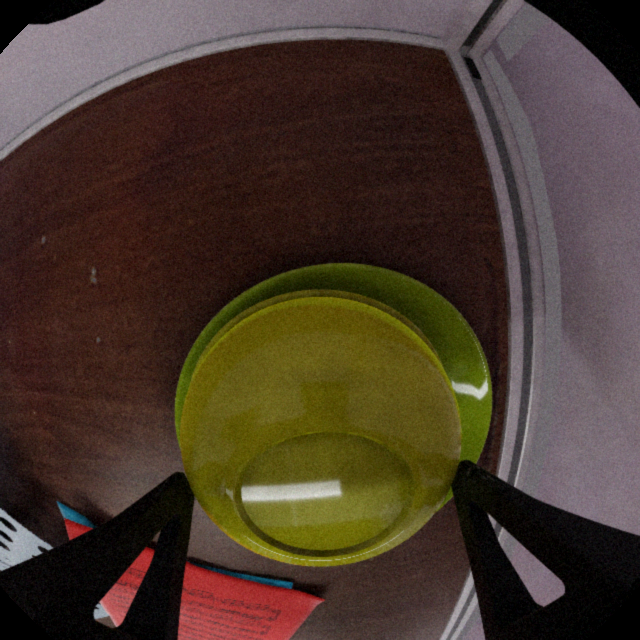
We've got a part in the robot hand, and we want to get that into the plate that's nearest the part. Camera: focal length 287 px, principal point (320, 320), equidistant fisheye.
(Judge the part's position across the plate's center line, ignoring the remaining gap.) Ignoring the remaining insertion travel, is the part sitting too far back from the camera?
No.

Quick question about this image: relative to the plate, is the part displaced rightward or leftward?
It's displaced leftward.

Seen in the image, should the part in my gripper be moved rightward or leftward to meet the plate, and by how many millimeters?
Rightward, 8.4 mm

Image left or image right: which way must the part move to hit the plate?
Image right
